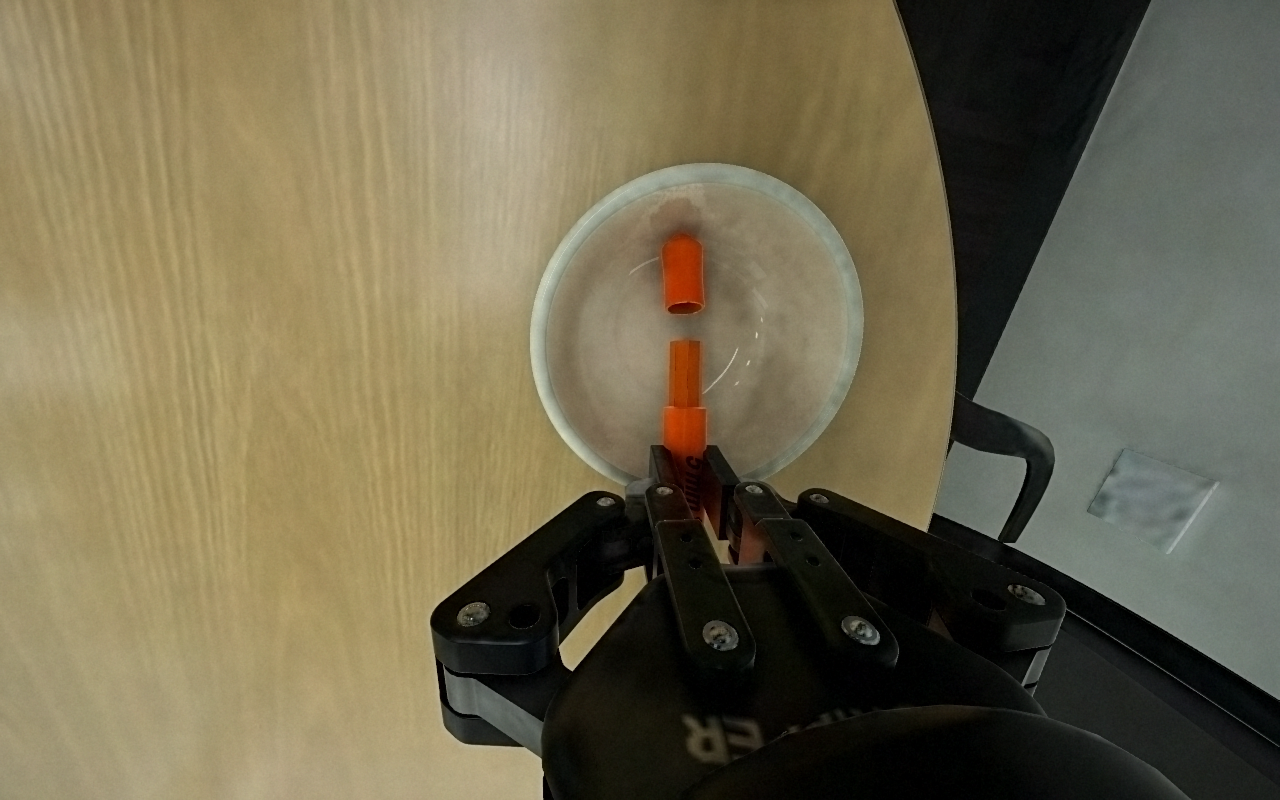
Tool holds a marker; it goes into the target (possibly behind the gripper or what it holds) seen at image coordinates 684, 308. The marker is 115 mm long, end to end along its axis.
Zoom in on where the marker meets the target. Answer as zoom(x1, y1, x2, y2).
zoom(550, 250, 760, 460)
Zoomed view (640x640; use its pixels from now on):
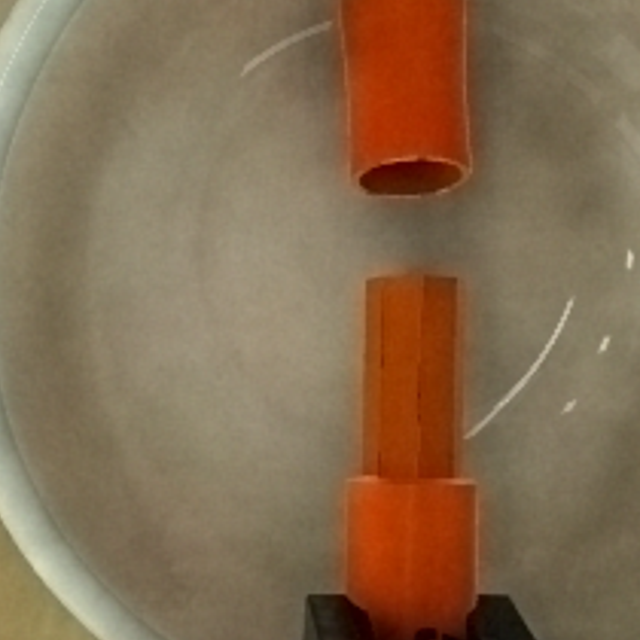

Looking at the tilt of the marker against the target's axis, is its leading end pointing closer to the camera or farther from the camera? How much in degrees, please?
9 degrees closer

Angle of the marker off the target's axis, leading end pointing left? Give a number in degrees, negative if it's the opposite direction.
-4

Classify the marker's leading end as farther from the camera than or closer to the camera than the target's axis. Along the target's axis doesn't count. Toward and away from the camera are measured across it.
closer

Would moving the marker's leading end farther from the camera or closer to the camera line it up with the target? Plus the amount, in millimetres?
10 mm farther

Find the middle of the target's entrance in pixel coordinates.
[410, 178]

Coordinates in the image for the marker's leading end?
[415, 280]

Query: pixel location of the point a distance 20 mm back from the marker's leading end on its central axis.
[412, 428]

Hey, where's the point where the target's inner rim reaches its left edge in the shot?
[358, 182]

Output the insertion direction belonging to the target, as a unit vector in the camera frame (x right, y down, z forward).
[-0.03, -0.99, 0.12]

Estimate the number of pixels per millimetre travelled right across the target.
7.0

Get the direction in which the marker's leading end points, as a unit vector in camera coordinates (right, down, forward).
[0.01, -1.00, -0.05]

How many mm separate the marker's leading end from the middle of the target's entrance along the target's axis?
18 mm

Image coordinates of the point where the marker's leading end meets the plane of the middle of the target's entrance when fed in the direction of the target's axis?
[409, 153]

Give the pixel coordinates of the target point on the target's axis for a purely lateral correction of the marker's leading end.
[416, 297]
